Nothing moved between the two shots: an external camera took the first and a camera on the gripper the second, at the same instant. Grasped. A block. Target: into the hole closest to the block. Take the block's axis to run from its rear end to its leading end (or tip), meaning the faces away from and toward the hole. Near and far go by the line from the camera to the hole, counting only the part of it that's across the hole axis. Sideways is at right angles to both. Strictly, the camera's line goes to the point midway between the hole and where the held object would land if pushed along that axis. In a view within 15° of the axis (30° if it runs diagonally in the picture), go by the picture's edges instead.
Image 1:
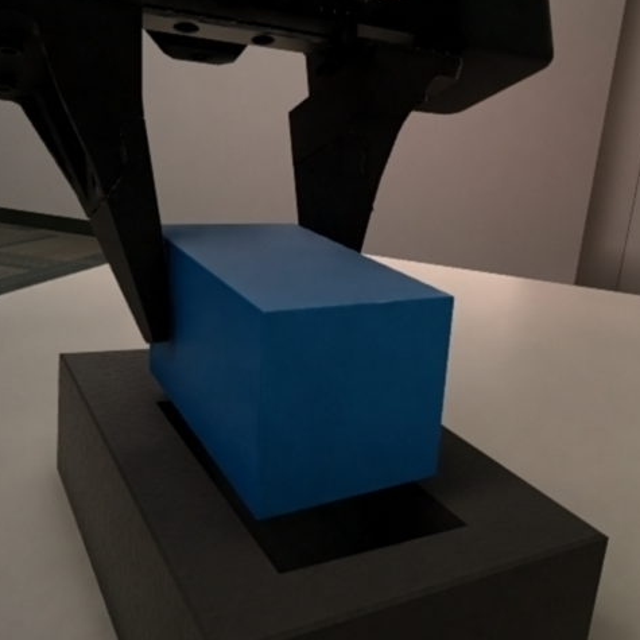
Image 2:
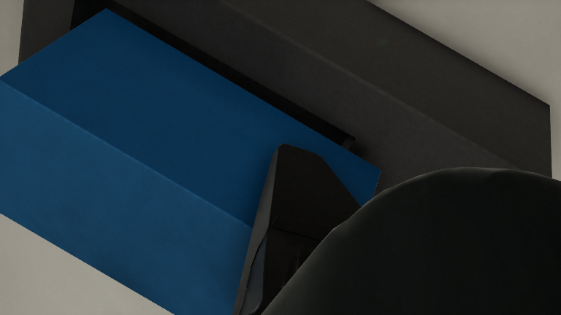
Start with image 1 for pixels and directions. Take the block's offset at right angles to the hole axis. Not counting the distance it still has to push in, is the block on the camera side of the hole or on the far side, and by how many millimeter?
On the far side, 8.5 mm.
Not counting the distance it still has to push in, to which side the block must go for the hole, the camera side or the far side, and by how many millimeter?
To the camera side, 8.5 mm.
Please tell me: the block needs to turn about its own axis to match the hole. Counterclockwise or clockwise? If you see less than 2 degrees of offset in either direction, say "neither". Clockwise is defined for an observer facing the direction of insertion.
neither
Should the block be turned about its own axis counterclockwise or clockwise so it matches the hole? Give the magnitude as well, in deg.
1 degree counterclockwise
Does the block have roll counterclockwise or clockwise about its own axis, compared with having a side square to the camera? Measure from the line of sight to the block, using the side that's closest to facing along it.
Counterclockwise
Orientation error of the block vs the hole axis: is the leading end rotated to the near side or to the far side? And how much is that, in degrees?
2 degrees to the far side
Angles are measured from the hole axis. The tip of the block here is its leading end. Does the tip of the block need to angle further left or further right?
Further left
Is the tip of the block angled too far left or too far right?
Too far right
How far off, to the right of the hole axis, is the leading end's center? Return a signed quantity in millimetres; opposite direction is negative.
-4.9
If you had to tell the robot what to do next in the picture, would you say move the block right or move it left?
I'd say move it right.
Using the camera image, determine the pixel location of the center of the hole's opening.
(293, 456)
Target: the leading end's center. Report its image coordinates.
(276, 417)
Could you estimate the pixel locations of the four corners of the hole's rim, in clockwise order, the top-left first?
(155, 402), (301, 388), (468, 525), (279, 574)
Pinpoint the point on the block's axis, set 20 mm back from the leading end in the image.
(279, 339)
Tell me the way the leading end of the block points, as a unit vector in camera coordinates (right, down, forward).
[-0.10, 0.96, 0.27]
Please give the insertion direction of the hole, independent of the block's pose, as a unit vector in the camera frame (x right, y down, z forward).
[-0.14, 0.97, 0.22]
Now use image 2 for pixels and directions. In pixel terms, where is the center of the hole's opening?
(195, 114)
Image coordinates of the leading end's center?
(218, 142)
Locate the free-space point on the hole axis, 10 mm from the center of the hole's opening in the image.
(179, 134)
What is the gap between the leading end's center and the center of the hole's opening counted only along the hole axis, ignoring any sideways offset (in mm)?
6.0
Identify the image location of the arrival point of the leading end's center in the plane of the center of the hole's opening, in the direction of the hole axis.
(226, 130)
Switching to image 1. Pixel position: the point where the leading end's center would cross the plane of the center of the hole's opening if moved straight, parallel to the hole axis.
(274, 440)
